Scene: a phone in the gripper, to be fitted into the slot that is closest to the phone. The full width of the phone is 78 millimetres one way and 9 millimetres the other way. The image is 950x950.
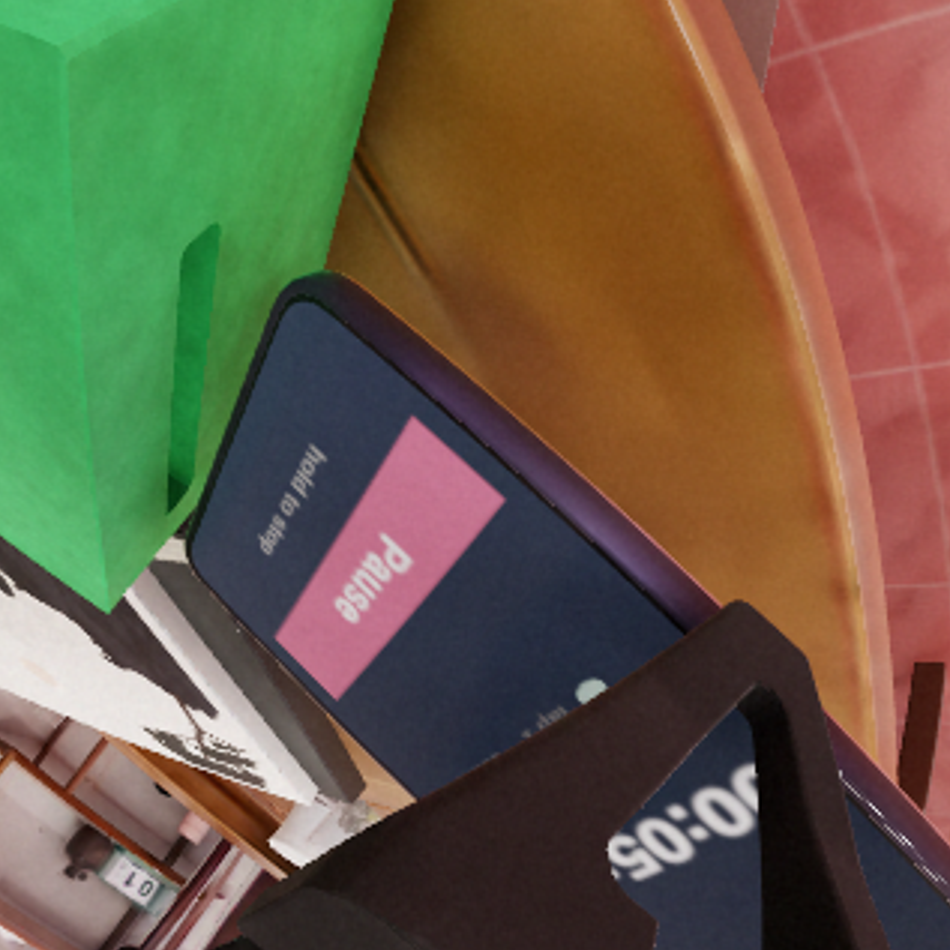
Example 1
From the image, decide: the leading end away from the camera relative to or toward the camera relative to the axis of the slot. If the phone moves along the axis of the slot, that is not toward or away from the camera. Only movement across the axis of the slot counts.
away
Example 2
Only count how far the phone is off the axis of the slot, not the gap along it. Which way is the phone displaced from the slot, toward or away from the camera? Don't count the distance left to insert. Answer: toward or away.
away
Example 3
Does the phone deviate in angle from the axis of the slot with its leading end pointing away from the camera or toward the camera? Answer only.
away
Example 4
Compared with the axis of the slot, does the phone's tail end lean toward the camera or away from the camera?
toward
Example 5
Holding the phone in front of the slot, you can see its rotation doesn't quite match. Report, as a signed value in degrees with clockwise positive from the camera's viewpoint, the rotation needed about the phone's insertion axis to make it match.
-13 degrees
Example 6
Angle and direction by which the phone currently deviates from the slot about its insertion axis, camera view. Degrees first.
13° clockwise
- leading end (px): (235, 427)
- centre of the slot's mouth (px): (187, 395)
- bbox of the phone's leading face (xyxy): [182, 266, 306, 545]
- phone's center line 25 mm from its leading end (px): (334, 523)
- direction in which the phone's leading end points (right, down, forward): [-0.69, -0.66, 0.30]
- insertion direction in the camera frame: [-0.84, -0.52, 0.18]
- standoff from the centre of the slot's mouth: 9.8 mm
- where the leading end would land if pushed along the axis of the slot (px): (190, 399)
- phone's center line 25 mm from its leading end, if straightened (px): (355, 501)
